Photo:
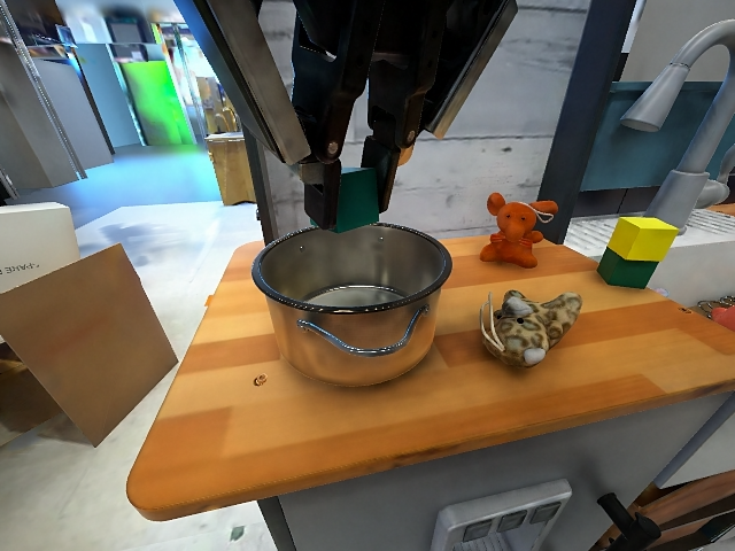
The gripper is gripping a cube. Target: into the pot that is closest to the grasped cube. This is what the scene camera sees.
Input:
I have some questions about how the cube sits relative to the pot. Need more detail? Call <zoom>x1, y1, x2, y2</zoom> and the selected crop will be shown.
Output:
<zoom>140, 120, 500, 480</zoom>
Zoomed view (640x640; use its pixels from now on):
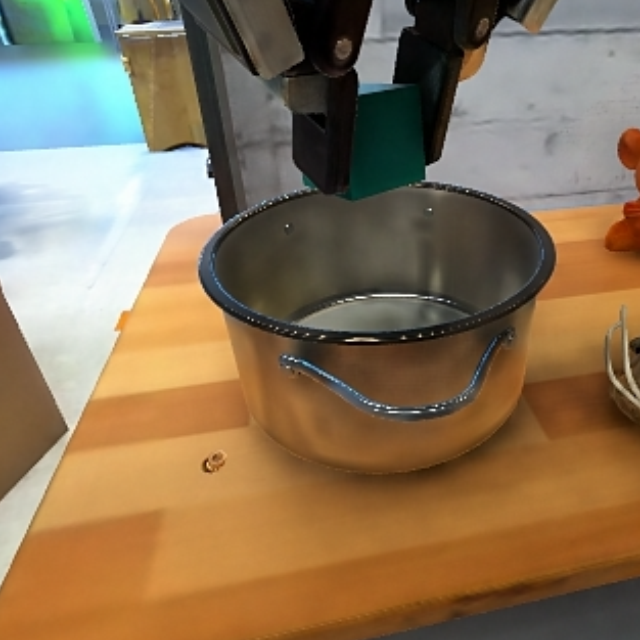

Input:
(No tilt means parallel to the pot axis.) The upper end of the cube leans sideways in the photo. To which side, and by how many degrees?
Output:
Left, 4°

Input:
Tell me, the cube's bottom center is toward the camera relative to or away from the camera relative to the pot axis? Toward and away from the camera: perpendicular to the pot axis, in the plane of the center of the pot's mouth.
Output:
toward

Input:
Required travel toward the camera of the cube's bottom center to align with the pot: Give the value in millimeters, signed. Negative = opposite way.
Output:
-13.8

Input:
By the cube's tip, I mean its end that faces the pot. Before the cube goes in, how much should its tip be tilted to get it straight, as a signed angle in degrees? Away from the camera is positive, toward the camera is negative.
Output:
+4°

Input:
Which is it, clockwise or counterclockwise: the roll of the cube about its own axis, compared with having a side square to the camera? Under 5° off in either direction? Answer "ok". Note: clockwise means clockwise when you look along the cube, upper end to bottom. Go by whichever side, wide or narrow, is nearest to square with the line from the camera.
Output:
counterclockwise
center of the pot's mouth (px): (378, 236)
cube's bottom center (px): (363, 182)
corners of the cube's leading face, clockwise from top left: (303, 186), (373, 167), (426, 179), (352, 202)
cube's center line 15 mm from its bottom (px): (358, 136)
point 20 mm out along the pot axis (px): (376, 185)
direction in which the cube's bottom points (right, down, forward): [0.09, 0.90, 0.43]
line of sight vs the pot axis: 65°
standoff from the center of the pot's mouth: 26.2 mm
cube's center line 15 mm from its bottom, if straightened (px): (361, 137)
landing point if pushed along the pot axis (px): (368, 253)
